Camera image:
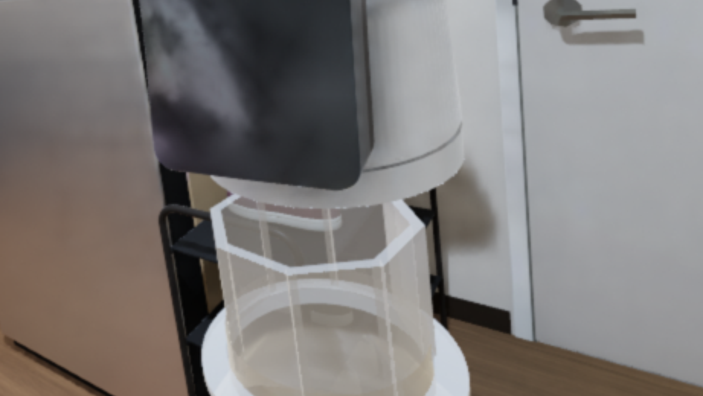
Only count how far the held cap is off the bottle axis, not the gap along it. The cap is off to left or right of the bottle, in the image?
Right
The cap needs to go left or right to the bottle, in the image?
Left
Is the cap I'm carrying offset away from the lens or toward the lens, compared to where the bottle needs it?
It's offset away from the lens.
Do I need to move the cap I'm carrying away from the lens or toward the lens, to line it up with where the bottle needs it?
I need to move it toward the lens.
